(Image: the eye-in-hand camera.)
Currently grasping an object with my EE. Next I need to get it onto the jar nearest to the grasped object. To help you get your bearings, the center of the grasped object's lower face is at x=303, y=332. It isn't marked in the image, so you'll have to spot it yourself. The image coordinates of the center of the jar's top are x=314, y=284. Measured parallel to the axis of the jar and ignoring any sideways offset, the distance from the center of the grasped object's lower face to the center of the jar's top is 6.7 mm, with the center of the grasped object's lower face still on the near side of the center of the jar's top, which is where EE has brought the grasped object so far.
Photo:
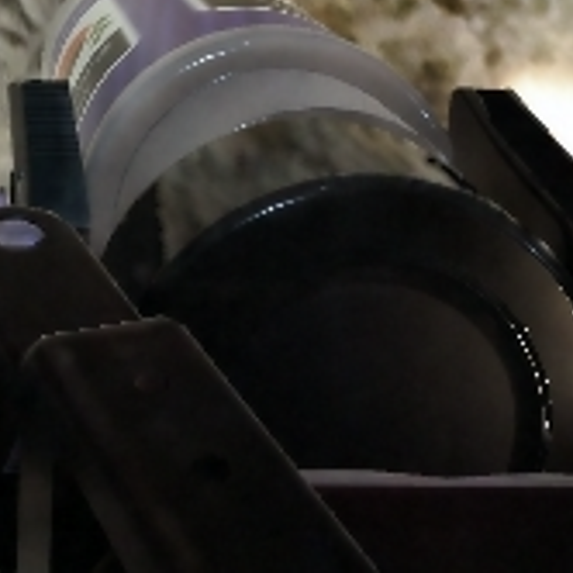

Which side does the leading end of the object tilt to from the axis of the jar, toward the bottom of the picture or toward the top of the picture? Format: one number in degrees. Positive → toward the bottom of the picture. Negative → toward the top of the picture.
1
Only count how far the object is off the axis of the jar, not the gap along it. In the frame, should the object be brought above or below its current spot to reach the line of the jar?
Above
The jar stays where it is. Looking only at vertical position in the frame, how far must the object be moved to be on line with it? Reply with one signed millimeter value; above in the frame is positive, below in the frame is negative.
+3 mm
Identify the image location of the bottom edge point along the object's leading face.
x=298, y=539
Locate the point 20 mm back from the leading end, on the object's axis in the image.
x=359, y=420
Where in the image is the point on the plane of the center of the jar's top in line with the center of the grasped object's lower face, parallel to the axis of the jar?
x=288, y=306
